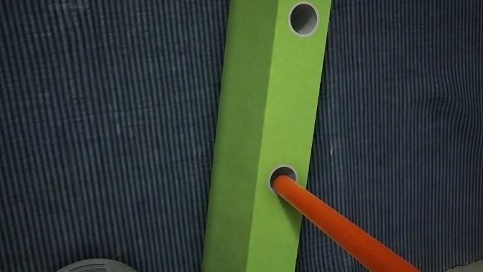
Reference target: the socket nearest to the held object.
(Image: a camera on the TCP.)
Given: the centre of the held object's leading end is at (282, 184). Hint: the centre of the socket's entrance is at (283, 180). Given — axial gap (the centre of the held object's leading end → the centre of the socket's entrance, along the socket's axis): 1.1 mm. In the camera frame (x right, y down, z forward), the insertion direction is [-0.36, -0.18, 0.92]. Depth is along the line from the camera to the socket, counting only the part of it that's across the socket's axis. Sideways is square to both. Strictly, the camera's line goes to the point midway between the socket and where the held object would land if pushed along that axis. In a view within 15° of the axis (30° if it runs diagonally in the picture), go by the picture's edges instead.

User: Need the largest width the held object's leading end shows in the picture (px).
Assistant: 19
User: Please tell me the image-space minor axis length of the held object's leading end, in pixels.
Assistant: 17
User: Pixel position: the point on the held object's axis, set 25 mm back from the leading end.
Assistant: (305, 202)
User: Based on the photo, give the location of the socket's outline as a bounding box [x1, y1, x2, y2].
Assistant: [269, 166, 295, 194]
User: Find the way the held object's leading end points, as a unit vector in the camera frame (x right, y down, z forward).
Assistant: [-0.28, -0.19, 0.94]
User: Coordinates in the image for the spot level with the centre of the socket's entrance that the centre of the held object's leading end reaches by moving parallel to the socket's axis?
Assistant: (281, 183)
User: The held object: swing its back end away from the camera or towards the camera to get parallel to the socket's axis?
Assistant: away
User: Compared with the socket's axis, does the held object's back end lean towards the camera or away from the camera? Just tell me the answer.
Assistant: towards
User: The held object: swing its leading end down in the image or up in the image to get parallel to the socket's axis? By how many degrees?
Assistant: 3 degrees down
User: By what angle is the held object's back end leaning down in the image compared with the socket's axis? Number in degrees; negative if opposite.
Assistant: 3
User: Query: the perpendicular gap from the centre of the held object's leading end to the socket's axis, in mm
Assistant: 2
